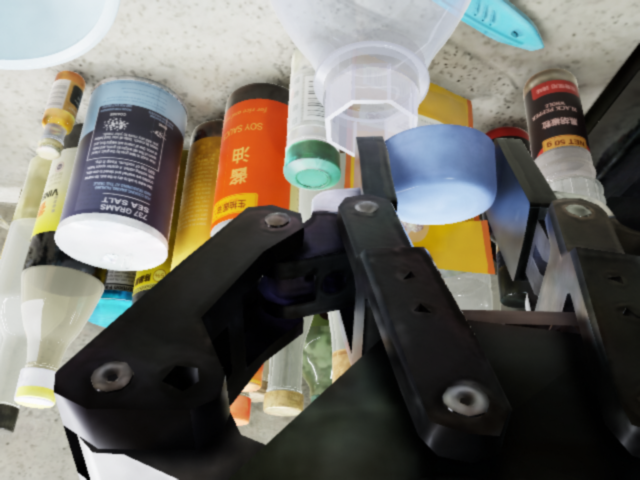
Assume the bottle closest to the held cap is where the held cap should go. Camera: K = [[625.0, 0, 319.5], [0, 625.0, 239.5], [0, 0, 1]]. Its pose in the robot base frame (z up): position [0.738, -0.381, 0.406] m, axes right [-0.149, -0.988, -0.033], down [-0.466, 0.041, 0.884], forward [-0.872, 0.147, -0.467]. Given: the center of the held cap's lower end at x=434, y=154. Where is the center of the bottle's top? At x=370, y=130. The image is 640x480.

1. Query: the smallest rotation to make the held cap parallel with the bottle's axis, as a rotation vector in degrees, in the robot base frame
[0, 7, 0]

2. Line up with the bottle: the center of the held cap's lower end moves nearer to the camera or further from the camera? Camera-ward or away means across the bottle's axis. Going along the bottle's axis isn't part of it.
nearer

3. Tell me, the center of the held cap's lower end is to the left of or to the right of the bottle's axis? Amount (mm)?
right, 17.0 mm

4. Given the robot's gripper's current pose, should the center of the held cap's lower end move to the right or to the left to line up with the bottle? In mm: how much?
left, 17.0 mm

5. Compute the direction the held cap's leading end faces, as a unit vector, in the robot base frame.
[0.12, 0.00, -0.99]

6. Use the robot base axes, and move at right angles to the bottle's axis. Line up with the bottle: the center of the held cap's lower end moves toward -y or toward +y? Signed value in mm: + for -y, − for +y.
-17.0

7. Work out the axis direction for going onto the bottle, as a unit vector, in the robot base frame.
[0.00, 0.00, -1.00]

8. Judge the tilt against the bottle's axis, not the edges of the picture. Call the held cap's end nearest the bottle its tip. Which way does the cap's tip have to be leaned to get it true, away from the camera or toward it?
Away

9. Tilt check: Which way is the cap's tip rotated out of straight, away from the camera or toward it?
The tip is rotated 7.0° toward the camera.
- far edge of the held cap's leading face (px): x=432, y=180
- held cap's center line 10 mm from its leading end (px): x=436, y=187
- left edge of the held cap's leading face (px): x=375, y=157
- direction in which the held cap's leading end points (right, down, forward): [0.01, -0.93, 0.36]
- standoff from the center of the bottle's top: 5.5 mm
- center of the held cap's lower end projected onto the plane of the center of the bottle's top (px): x=433, y=138
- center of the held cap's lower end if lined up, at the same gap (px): x=371, y=146
